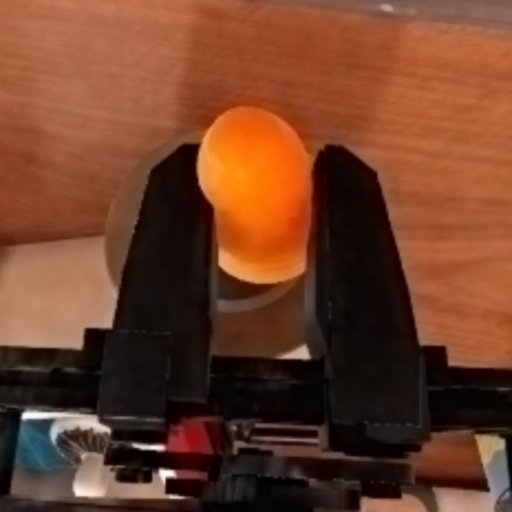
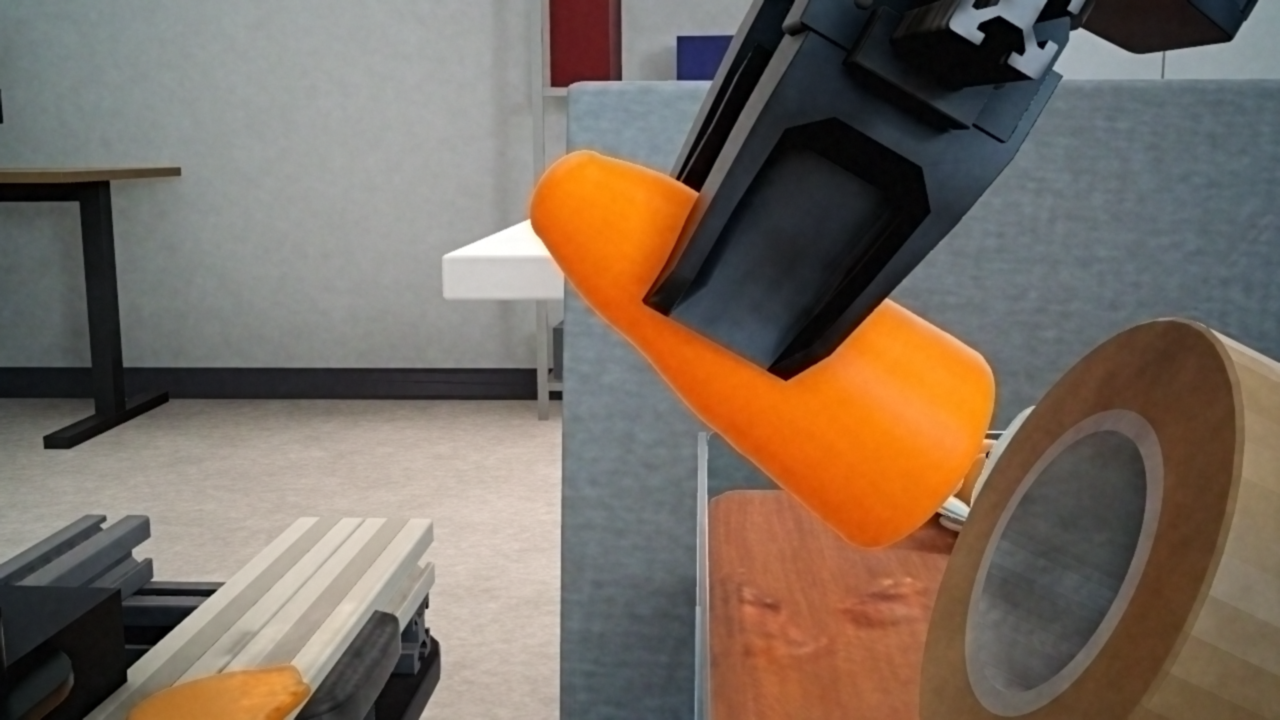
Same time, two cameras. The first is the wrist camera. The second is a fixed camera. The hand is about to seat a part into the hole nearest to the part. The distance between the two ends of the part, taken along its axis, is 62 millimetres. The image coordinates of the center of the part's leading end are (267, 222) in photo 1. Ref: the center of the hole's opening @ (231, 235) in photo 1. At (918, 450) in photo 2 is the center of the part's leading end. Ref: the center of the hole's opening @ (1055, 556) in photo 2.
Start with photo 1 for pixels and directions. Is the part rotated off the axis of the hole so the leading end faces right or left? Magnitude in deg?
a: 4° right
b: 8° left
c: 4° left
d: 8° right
d
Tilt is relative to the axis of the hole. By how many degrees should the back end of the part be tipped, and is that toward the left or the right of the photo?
8°, toward the right.
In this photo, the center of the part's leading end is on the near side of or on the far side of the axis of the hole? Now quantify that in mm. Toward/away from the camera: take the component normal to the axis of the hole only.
Near side, 3.2 mm
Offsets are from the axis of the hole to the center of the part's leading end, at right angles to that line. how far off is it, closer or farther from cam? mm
closer, 3.2 mm
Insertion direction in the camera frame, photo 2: [0.90, 0.43, 0.09]
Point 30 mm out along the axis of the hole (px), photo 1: (235, 187)
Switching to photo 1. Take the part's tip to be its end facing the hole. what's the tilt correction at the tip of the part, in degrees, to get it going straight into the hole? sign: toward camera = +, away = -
+9°
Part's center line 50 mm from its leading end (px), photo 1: (243, 146)
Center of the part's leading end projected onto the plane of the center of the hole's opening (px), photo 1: (261, 250)
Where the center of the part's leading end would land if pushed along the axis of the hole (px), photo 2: (1048, 512)
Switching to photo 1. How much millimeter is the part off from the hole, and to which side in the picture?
8.6 mm to the right
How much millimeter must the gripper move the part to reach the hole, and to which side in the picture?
8.6 mm to the left
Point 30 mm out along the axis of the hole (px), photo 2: (850, 460)
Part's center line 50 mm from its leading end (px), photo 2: (611, 251)
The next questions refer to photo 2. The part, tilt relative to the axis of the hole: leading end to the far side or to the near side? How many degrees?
Far side, 10°
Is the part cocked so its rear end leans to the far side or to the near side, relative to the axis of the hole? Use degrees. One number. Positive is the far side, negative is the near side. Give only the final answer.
-10
